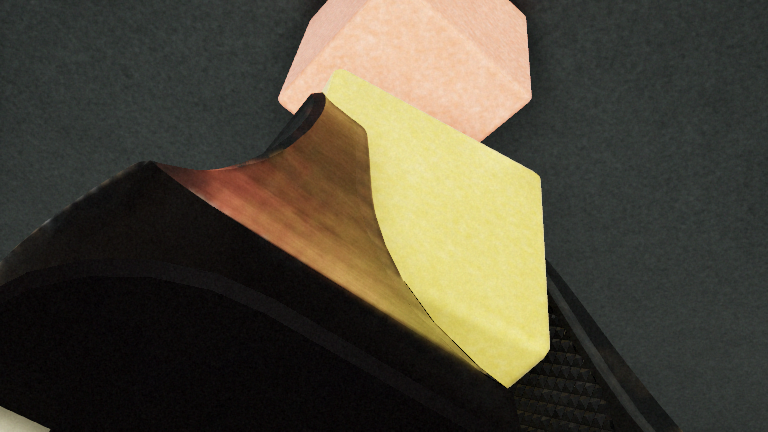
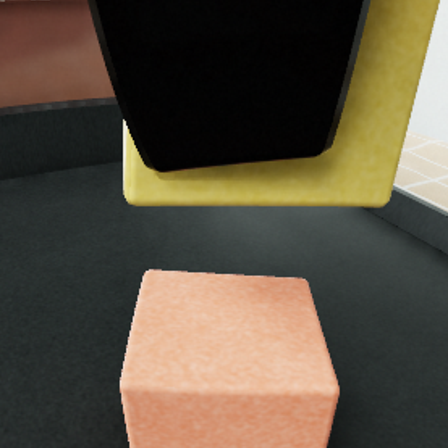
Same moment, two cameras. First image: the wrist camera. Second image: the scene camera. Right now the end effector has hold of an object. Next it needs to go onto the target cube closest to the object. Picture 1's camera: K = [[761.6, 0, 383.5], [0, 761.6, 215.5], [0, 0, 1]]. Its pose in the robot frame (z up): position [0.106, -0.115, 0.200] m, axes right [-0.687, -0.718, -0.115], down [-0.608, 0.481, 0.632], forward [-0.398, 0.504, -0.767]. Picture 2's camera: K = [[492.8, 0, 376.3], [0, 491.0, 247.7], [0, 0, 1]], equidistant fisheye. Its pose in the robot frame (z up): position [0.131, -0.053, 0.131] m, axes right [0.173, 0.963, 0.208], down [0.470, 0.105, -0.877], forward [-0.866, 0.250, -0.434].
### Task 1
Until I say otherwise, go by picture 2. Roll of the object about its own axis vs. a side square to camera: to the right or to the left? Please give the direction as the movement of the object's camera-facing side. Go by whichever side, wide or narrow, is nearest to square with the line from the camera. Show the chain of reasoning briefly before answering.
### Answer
Across its leading end, its midline runs from (123, 160) to (340, 167)
Square to the camera, that would run from (126, 151) to (348, 176)
So it's rolled about 15° to the right
=> right
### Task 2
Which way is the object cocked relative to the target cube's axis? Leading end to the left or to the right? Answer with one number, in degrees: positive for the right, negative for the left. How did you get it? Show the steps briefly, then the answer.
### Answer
Leading end at (237, 162)
10 mm back along its center line: (247, 98)
If it were straight, that would be at (245, 98)
The difference has a component of 1.1 px to the right
At about 6.87 px/mm, that's 1.1 / 6.87 = 0.2 mm
Its tail end leans asin(0.2 / 10) = 1° that way, so its leading end points to the left
=> -1
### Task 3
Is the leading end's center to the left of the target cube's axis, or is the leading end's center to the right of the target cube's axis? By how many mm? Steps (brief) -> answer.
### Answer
Leading end at (237, 162), target cube at (228, 321)
Gap along the axis ≈ 29.1 mm
Pushed straight on, it lands at (224, 319)
Its miss has a component of 3.5 px to the left
Scale that way ≈ 5.58 px/mm
Offset = 3.5 / 5.58 = 0.6 mm
=> left, 0.6 mm
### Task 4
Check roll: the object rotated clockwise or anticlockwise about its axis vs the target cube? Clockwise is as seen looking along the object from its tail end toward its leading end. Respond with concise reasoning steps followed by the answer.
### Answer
Across its leading end, its midline runs from (123, 160) to (340, 167)
Matched to the target cube, that would run from (125, 152) to (347, 175)
So it's rolled about 12° anticlockwise
=> anticlockwise
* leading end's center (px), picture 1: (387, 196)
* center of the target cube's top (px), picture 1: (401, 102)
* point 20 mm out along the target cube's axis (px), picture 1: (389, 164)
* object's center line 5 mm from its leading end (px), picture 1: (383, 217)
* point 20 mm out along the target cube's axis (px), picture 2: (235, 218)
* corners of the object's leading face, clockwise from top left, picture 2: (123, 128), (305, 137), (390, 211), (124, 210)
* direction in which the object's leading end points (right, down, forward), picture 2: [-0.22, 0.88, 0.42]
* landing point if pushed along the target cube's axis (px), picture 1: (404, 101)
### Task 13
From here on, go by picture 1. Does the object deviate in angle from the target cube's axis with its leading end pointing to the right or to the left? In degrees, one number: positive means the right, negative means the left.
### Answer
0
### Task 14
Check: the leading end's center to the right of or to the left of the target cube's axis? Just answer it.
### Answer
right
